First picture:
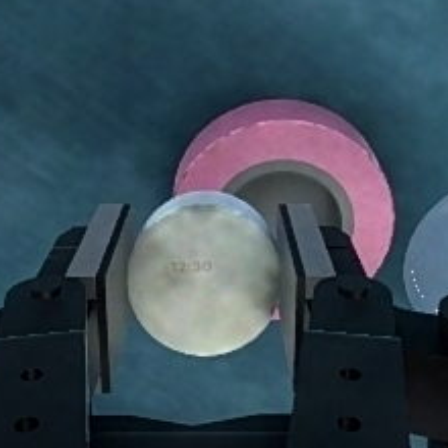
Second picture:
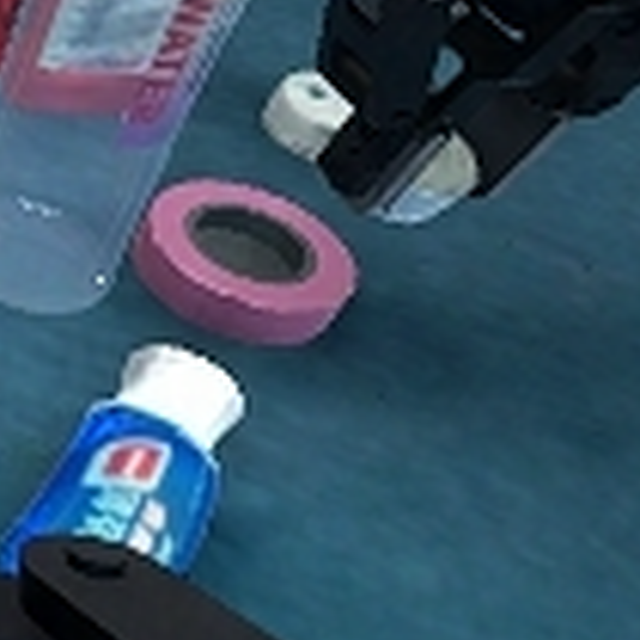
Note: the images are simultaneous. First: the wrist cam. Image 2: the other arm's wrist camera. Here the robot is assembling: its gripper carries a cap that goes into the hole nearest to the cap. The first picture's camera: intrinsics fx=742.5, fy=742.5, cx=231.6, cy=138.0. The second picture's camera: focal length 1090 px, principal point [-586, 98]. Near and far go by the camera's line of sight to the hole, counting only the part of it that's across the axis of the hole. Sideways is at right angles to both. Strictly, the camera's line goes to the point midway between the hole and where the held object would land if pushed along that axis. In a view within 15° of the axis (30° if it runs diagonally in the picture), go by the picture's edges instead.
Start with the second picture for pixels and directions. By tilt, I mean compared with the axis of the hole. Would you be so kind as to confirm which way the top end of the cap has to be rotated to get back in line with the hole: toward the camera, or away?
Away
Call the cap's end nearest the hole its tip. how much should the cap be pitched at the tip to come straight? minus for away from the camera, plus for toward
+9°
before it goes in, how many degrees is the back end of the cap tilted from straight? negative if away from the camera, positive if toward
+9°
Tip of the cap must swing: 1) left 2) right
2
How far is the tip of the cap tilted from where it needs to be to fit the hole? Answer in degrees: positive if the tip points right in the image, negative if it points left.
-13°
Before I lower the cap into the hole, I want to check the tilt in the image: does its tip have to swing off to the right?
Yes
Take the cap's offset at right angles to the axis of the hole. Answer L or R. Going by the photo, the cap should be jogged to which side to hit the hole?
L
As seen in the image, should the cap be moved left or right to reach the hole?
Left
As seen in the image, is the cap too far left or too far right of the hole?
Too far right
